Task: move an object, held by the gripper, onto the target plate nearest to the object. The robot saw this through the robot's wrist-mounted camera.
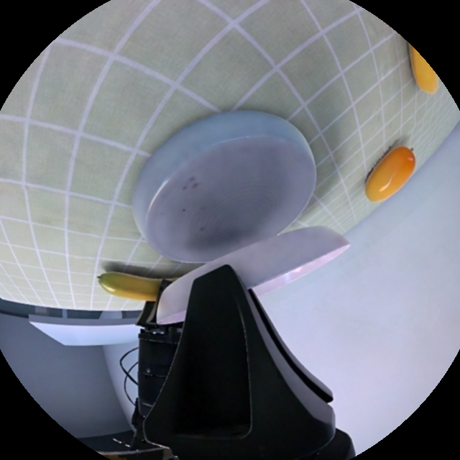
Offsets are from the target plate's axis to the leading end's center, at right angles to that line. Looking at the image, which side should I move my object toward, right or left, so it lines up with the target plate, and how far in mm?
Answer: Right, 11.7 mm

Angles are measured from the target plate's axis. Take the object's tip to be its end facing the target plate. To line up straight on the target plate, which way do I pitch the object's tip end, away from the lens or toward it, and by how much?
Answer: Away from the lens, 4°

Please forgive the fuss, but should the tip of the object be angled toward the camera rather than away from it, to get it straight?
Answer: No

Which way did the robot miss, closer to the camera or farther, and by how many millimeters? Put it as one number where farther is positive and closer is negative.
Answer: +27.0 mm

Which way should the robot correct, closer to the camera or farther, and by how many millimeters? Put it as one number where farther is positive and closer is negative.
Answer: -27.0 mm

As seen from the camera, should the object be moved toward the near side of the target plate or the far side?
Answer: near
